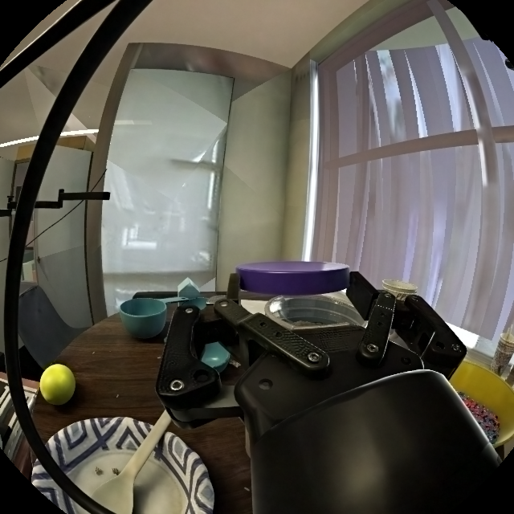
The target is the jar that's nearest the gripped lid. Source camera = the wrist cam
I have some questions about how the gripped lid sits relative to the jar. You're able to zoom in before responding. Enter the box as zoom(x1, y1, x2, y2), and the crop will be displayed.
zoom(180, 180, 420, 420)
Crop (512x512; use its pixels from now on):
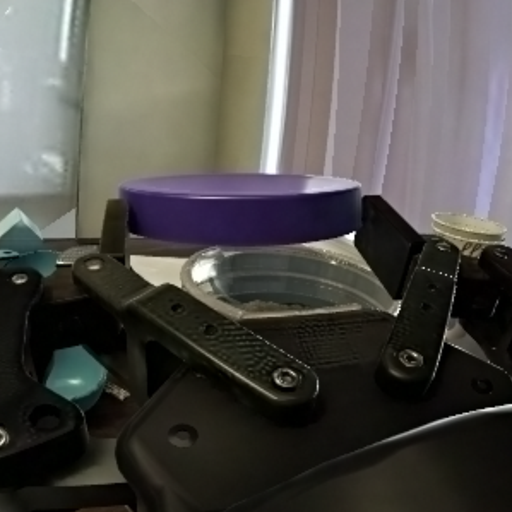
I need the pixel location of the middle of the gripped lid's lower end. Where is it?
(239, 219)
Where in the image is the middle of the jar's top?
(294, 275)
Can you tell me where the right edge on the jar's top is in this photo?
(401, 287)
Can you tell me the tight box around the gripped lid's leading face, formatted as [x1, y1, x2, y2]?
[116, 203, 362, 246]
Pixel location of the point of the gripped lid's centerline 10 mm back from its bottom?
(239, 193)
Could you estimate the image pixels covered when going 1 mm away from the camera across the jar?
0.9
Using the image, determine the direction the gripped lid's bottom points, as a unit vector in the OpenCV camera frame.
[0.01, 1.00, 0.05]
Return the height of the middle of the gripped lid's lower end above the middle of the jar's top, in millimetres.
18 mm
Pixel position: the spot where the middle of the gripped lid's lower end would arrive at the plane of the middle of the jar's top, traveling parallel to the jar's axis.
(234, 262)
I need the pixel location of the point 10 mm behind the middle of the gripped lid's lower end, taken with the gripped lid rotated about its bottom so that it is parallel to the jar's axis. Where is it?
(242, 194)
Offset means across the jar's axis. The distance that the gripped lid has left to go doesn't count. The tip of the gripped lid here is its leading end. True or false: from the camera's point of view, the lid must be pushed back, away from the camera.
False
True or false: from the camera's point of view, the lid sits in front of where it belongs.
False
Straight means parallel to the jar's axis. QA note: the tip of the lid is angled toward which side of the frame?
Right
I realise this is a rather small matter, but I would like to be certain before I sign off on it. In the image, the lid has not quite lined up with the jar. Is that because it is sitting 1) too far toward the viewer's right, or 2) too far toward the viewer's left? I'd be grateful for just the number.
2
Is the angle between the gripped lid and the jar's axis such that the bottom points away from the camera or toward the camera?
toward
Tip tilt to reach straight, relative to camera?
4° away from the camera.
